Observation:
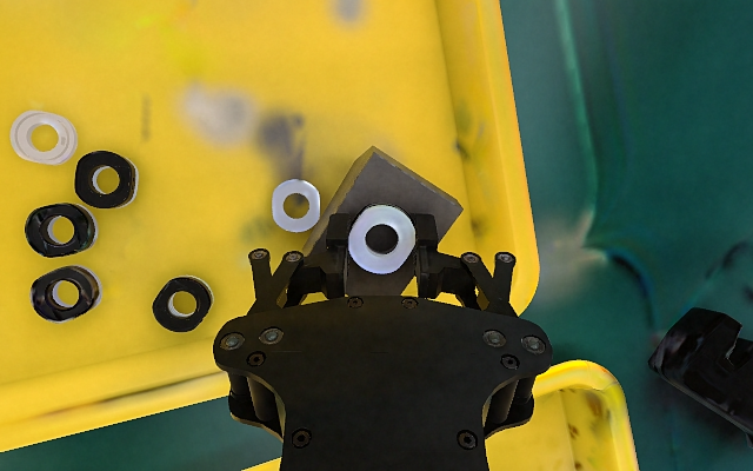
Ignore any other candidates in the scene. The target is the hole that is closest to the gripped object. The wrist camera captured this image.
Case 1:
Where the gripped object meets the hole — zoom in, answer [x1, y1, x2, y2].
[270, 170, 430, 330]
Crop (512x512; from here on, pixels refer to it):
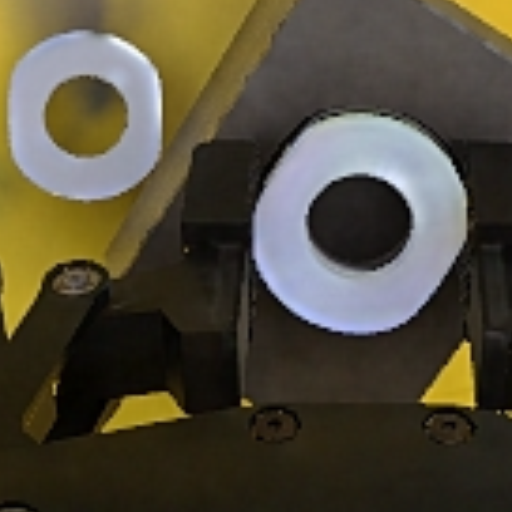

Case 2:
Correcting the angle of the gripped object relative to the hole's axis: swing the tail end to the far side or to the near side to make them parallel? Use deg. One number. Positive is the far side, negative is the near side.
8

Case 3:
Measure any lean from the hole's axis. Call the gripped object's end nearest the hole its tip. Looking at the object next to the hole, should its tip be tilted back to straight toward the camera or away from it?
Its tip should be tilted back toward the camera.

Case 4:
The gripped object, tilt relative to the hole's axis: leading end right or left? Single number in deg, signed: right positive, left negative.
1

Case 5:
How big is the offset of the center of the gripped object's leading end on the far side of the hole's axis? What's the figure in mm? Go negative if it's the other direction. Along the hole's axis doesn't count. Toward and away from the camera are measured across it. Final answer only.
-2.1

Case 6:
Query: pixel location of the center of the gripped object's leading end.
(358, 210)

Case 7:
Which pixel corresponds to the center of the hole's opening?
(357, 216)

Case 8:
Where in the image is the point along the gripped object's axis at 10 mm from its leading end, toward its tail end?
(359, 228)

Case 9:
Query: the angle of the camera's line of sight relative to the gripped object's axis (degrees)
13

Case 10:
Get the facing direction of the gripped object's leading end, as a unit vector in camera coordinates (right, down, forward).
[0.00, -0.22, 0.98]

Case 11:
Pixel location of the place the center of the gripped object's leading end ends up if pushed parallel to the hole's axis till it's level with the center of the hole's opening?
(357, 201)

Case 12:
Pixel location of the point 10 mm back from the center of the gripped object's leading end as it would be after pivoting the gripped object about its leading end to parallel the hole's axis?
(361, 239)
